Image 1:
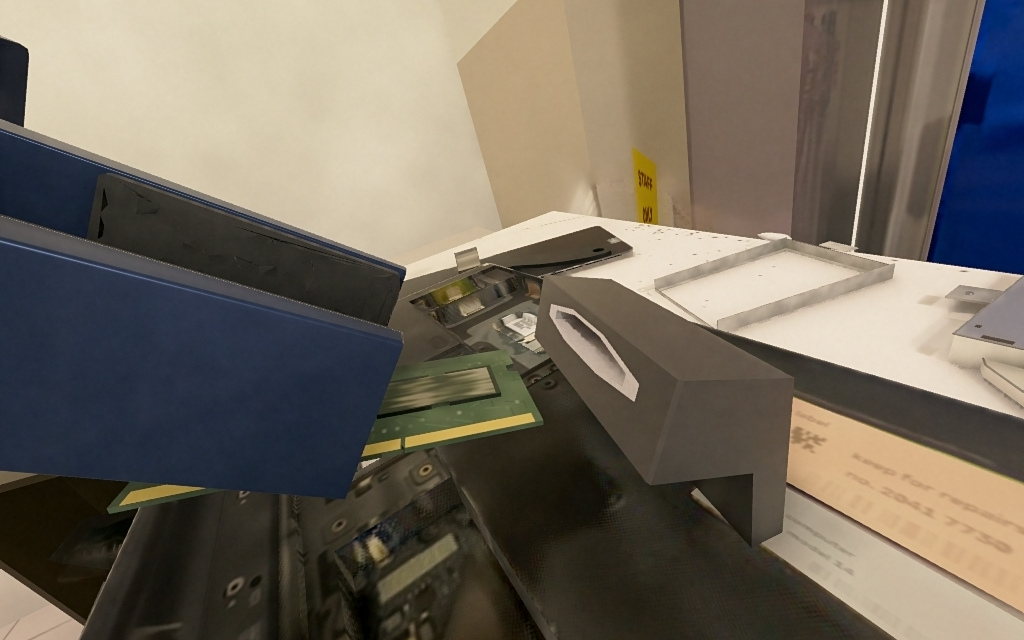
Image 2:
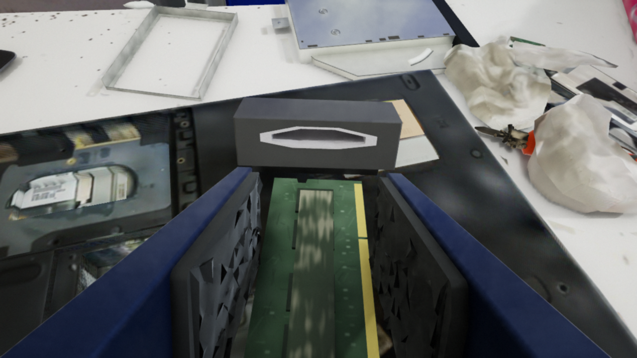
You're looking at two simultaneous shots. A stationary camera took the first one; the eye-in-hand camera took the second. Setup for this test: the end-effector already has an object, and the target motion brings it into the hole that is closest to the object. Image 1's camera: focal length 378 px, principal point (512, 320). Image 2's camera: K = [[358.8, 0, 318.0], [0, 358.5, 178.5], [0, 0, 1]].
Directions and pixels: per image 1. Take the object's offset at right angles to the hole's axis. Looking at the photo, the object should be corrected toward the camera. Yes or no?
Yes
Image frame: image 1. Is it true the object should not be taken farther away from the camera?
Yes
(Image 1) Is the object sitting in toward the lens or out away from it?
out
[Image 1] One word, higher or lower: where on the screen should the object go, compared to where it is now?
higher
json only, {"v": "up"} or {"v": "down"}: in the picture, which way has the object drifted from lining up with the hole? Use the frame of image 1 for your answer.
{"v": "down"}
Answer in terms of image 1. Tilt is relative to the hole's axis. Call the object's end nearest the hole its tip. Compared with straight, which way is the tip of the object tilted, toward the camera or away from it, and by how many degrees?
Toward the camera, 6°
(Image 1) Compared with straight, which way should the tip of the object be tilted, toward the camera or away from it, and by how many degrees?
Away from the camera, 6°
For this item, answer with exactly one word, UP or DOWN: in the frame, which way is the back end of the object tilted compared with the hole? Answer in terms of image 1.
DOWN
